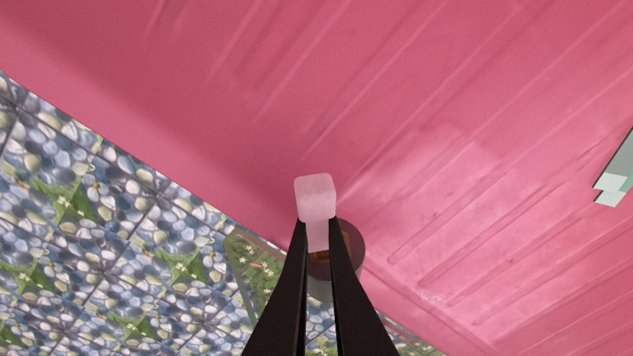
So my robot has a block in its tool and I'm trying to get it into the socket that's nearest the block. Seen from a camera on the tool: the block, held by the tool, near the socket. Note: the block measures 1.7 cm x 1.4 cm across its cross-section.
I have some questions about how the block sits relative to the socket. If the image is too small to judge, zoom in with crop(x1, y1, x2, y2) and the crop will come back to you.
crop(260, 170, 380, 290)
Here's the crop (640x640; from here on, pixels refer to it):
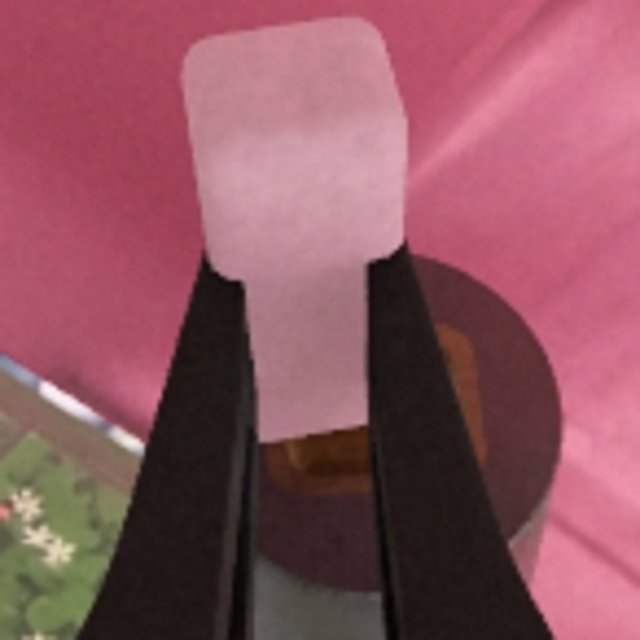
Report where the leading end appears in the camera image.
(309, 381)
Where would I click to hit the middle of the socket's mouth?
(372, 405)
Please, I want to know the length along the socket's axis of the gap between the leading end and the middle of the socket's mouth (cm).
0.7
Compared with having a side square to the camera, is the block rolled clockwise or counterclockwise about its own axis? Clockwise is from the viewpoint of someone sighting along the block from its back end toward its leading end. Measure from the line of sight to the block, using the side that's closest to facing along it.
Counterclockwise
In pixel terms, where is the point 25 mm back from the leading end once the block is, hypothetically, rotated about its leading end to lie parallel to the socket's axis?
(300, 249)
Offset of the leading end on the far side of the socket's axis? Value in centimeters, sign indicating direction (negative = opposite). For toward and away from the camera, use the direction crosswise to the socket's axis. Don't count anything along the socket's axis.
-0.1
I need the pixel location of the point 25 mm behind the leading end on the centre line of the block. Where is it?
(301, 250)
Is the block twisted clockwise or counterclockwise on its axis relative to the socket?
Counterclockwise
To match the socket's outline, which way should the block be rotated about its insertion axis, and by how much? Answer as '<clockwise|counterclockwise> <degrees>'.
clockwise 9
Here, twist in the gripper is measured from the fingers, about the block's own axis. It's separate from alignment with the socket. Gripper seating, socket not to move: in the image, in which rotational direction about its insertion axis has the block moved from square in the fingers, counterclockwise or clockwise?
Counterclockwise
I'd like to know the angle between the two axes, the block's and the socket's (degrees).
0
